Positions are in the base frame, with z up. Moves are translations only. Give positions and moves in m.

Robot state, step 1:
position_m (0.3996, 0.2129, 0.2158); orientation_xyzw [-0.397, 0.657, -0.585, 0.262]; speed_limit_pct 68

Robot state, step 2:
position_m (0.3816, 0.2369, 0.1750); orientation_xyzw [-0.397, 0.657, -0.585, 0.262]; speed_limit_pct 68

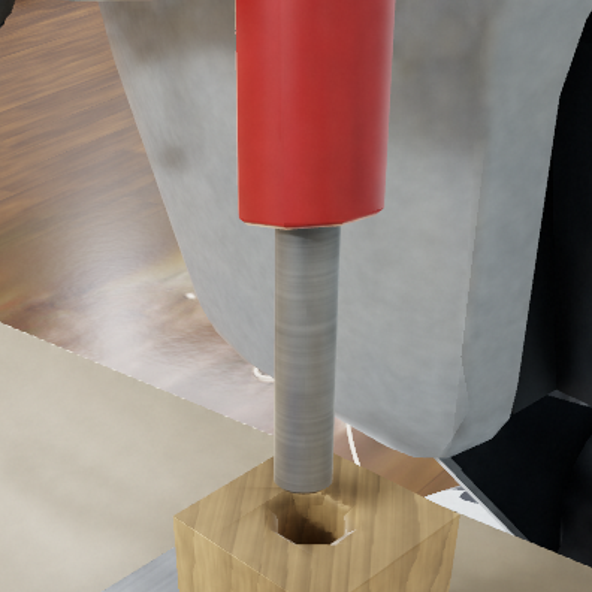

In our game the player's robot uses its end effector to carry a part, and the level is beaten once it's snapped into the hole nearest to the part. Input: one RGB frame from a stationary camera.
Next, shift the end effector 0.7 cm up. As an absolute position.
(0.3816, 0.2369, 0.1820)
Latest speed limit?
68%
